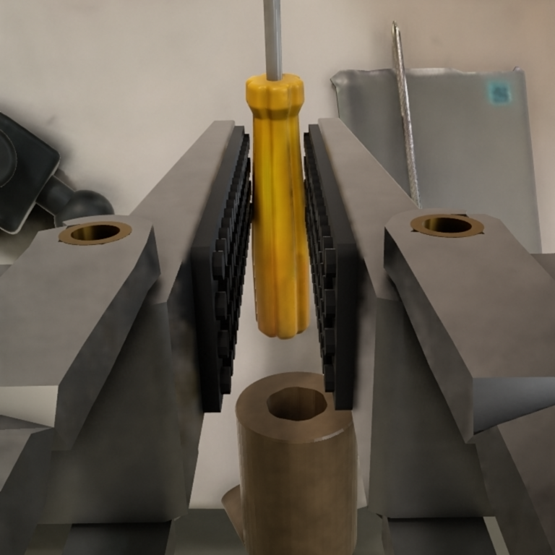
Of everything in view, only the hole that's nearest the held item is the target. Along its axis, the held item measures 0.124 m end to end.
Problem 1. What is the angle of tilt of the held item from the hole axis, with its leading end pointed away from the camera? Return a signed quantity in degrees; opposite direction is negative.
10
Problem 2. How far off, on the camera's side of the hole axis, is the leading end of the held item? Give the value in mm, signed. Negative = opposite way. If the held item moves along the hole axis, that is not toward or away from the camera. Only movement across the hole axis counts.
0.2
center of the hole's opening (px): (296, 403)
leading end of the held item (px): (282, 327)
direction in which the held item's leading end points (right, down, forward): [0.03, 0.85, 0.53]
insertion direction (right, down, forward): [0.03, 0.92, 0.38]
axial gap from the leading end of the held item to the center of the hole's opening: 21.1 mm
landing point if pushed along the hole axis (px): (285, 403)
